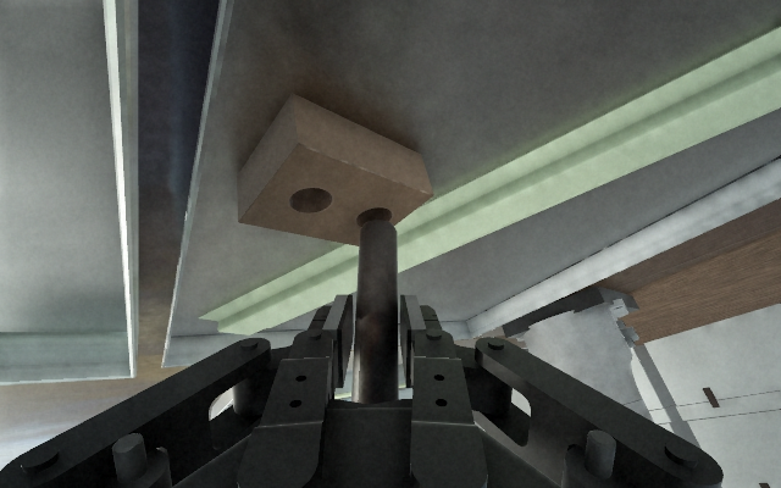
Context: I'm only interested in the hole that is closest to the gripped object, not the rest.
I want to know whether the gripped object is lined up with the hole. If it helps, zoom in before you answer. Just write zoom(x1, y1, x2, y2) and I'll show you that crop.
zoom(250, 150, 500, 400)
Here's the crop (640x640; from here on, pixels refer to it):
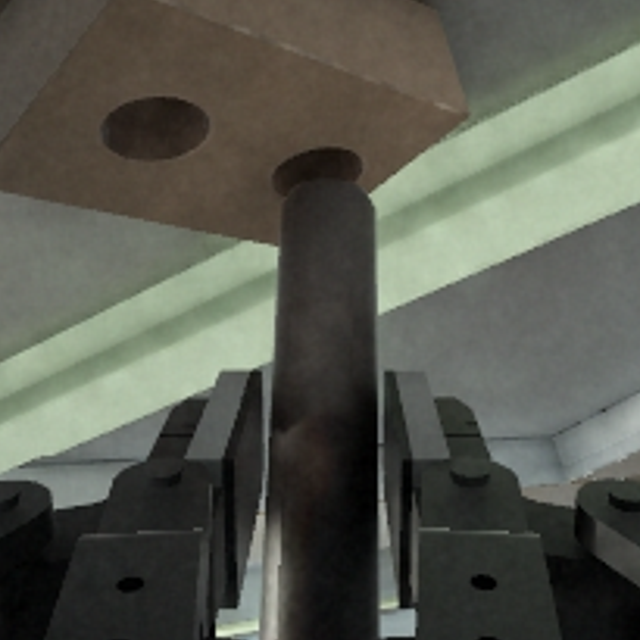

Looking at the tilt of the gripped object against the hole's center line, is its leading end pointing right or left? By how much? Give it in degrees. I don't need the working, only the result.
Right, 13 degrees

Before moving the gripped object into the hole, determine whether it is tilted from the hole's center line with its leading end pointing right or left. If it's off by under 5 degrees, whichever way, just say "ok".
Right

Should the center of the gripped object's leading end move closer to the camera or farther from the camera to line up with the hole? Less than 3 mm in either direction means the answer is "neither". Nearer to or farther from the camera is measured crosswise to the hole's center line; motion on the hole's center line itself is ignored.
Farther

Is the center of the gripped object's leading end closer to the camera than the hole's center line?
Yes

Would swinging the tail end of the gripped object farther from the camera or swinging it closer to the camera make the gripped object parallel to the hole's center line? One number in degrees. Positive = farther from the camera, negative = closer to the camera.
-3

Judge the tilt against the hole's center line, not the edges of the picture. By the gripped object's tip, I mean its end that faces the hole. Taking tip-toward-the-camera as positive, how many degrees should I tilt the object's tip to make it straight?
-3 degrees

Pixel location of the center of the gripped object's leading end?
(328, 197)

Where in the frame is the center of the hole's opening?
(317, 174)

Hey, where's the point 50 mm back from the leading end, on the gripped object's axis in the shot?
(322, 467)

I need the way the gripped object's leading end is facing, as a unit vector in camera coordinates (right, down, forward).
[0.01, -0.92, 0.40]

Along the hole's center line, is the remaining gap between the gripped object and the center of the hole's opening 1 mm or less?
No

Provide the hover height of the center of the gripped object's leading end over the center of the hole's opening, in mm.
10.7 mm

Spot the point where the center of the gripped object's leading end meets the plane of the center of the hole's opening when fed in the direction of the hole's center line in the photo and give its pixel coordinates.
(317, 149)

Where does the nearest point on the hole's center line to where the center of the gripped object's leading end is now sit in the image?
(327, 220)
